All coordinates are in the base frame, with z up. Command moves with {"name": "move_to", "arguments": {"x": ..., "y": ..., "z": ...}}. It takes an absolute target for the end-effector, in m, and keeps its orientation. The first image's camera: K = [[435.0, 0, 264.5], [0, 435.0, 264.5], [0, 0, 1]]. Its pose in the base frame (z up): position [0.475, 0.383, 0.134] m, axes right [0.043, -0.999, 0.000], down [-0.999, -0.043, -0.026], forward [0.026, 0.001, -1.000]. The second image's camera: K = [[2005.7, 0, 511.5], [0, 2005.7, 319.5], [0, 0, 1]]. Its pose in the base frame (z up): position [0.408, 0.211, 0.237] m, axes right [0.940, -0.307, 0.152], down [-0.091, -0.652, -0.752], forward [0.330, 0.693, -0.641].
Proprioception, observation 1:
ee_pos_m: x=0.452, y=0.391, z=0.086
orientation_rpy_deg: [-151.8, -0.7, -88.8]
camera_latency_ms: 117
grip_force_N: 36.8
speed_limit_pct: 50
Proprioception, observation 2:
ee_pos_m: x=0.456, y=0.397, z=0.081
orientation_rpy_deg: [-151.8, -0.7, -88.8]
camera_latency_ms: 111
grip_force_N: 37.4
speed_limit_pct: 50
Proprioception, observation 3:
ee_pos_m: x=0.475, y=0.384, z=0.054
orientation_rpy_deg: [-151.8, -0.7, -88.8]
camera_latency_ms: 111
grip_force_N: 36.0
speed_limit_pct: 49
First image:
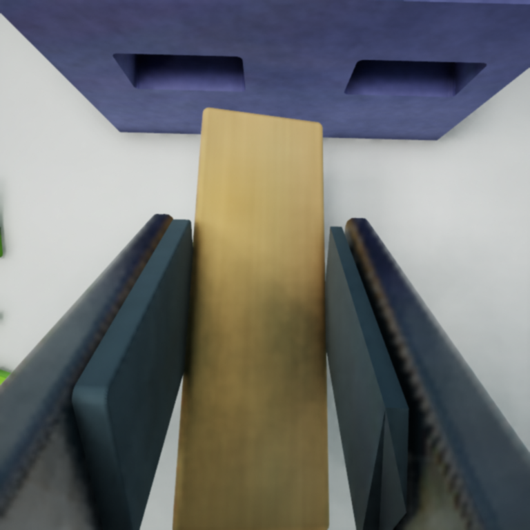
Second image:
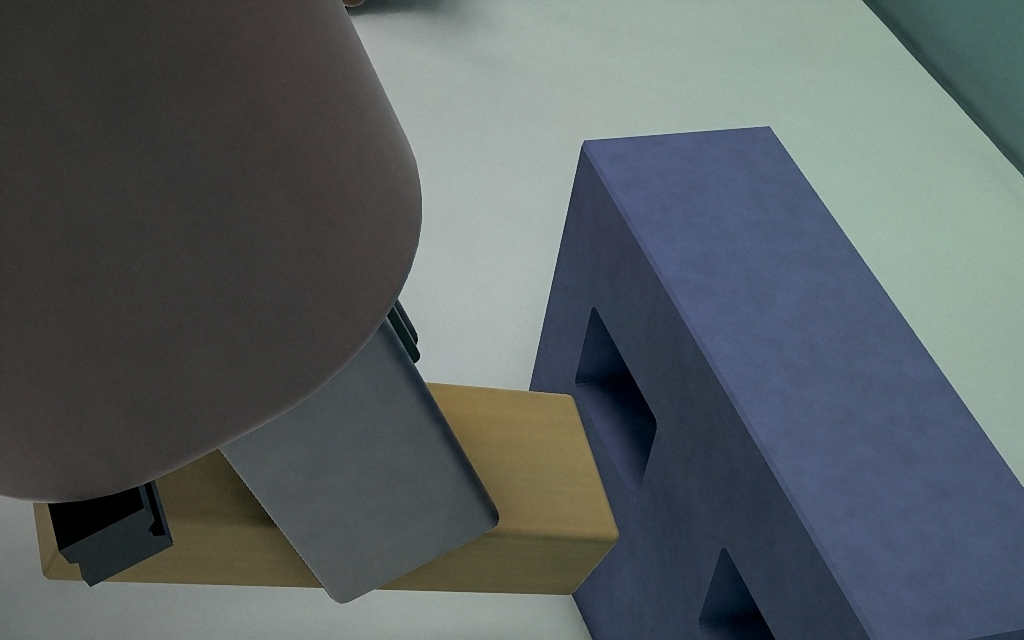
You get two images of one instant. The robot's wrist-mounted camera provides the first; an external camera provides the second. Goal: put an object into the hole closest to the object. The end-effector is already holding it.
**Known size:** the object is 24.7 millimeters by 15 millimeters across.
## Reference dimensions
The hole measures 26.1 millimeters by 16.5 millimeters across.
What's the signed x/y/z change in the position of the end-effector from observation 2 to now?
x=0.019, y=-0.013, z=-0.027
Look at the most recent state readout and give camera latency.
111 ms
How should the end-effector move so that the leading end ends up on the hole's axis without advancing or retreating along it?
{"name": "move_to", "arguments": {"x": 0.475, "y": 0.401, "z": 0.054}}
